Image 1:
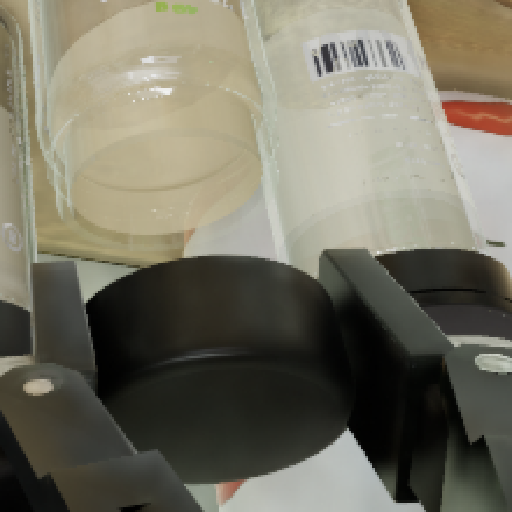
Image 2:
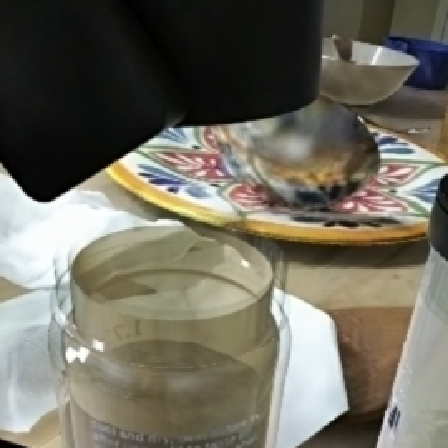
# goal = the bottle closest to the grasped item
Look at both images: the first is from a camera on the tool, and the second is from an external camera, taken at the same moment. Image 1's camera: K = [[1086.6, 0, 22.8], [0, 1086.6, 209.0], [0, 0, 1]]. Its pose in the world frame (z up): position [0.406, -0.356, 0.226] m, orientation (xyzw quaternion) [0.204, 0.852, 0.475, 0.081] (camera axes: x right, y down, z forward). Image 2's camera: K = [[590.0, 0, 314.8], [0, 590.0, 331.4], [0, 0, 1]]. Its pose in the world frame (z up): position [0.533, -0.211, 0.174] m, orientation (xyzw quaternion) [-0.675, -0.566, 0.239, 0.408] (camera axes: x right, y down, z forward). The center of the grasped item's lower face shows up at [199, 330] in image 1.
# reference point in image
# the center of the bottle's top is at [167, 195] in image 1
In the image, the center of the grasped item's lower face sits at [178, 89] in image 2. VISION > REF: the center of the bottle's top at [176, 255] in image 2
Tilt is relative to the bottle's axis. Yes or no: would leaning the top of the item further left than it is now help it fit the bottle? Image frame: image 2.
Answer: no

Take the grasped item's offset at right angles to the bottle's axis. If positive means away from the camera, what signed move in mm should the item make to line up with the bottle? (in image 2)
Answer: -1.9 mm

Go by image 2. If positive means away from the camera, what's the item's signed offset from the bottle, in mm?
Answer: +1.9 mm
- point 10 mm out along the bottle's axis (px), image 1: [174, 246]
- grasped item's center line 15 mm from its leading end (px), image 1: [213, 418]
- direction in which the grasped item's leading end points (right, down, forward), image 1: [-0.03, -0.78, 0.62]
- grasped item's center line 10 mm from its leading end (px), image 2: [170, 10]
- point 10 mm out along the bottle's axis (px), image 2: [176, 198]
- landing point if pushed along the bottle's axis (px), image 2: [176, 250]
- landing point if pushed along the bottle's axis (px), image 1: [178, 192]

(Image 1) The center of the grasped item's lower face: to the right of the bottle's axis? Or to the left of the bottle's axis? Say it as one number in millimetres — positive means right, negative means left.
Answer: +1.9
